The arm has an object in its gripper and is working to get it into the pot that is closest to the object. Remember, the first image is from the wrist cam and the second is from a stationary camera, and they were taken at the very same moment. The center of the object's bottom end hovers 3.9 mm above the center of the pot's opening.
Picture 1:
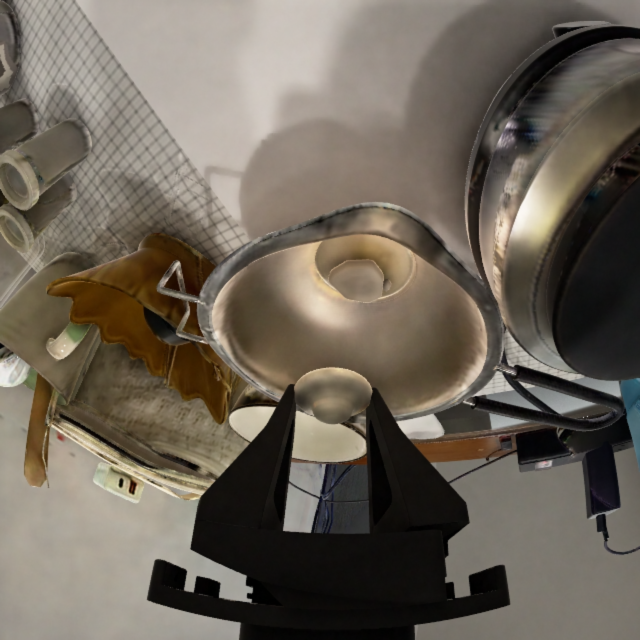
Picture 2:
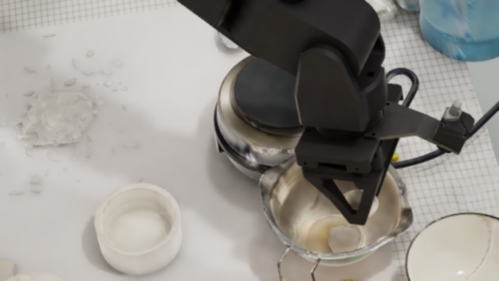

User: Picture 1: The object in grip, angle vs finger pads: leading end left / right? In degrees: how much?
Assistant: 0°
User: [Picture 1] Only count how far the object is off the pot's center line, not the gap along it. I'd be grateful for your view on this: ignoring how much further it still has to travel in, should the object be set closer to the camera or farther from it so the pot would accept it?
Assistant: closer
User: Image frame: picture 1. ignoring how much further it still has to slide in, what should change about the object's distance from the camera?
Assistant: make it closer
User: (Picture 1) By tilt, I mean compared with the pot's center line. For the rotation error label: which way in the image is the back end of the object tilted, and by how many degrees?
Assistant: Right, 8°
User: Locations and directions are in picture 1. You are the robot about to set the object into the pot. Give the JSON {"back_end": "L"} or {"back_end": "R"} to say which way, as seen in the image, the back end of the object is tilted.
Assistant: {"back_end": "R"}
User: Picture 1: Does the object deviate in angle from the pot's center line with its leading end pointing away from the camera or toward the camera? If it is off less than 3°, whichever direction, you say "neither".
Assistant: away
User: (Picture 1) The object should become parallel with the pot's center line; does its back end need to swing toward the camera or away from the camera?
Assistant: away
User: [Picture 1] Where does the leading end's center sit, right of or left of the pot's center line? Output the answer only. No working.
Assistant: left
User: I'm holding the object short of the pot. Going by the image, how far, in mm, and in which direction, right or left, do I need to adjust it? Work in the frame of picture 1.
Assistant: 4.3 mm, right
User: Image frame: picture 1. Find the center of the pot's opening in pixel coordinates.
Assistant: (348, 357)
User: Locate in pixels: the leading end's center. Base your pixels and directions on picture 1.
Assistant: (332, 389)
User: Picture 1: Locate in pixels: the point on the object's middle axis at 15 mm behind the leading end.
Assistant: (332, 416)
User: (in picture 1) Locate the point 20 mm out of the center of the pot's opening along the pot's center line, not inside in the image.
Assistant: (341, 400)
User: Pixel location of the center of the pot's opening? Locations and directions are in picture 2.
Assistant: (335, 200)
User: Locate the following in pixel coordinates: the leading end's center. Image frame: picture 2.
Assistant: (358, 207)
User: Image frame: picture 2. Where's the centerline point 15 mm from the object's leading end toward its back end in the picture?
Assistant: (356, 195)
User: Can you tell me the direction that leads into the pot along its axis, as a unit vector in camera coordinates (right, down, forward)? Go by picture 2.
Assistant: [0.05, 0.63, 0.77]
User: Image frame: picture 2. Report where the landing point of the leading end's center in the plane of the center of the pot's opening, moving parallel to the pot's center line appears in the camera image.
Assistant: (358, 210)
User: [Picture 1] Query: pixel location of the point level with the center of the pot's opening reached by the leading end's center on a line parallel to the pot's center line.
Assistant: (334, 381)
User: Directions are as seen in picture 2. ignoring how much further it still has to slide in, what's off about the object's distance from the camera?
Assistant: it's too close
